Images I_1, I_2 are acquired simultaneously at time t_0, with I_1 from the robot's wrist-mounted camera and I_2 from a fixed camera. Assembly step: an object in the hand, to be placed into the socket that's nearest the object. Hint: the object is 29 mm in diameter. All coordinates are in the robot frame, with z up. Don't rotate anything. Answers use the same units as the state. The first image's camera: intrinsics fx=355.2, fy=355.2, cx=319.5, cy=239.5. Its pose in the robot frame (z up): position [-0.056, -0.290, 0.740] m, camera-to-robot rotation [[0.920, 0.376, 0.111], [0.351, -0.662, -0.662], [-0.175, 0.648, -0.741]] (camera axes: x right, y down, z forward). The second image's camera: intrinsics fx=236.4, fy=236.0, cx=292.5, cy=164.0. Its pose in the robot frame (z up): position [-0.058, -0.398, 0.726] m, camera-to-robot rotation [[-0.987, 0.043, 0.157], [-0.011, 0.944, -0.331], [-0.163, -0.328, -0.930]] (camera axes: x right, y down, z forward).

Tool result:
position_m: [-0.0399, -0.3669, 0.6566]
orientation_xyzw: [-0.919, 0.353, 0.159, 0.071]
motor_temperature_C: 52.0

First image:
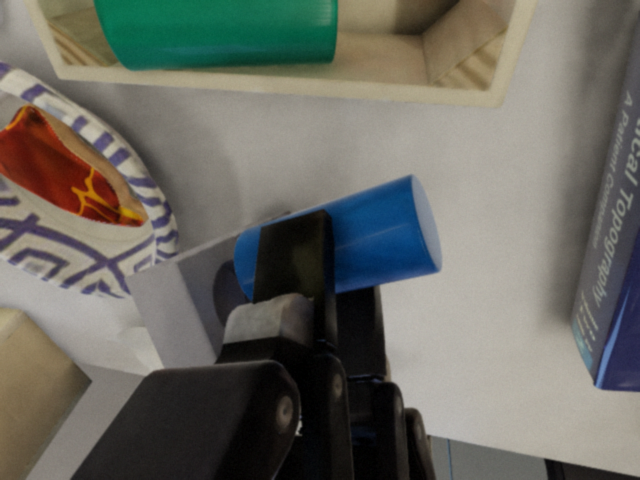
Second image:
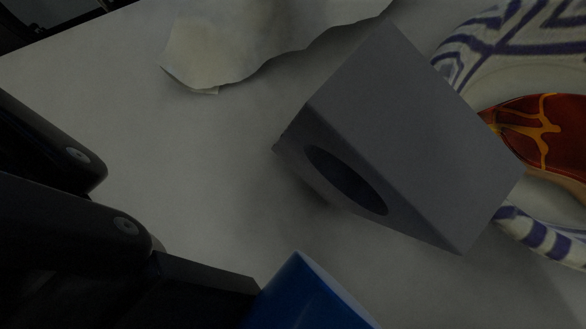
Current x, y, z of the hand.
[-0.0399, -0.3669, 0.6566]

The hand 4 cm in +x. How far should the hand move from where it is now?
[0.0400, 0.0000, 0.0000]
